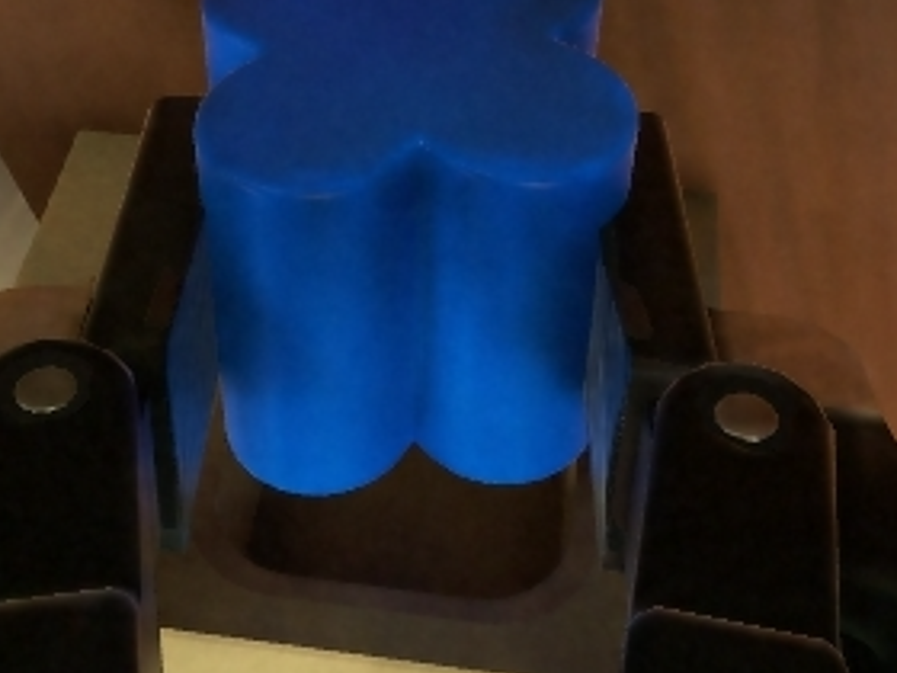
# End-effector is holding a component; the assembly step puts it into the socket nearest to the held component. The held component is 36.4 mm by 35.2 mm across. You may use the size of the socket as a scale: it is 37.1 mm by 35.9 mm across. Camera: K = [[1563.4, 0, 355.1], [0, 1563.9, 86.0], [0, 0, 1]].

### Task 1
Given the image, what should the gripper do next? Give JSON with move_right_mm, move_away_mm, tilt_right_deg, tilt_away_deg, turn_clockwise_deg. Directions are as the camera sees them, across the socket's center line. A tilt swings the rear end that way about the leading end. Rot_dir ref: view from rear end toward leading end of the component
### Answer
{"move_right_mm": 0.2, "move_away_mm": -0.4, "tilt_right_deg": 0, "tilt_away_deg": 0, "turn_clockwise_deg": 12}

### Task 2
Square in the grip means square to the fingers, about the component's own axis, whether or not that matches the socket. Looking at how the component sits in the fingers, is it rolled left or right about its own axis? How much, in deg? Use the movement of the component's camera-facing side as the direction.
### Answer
right, 7°

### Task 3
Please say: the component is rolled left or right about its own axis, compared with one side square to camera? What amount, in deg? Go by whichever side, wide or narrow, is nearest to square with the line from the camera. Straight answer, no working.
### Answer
right, 6°

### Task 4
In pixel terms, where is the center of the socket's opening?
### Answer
[404, 439]

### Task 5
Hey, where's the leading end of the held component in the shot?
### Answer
[404, 347]

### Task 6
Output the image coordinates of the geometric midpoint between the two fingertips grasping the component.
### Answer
[403, 185]

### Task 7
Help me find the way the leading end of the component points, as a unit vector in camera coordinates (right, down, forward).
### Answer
[0.01, 0.76, 0.65]

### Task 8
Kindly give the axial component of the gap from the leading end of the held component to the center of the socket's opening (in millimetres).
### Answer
14.7 mm

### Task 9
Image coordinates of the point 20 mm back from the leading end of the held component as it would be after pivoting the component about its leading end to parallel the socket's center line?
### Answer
[407, 207]

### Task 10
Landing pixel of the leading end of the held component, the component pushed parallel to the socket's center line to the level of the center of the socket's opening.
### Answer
[402, 435]
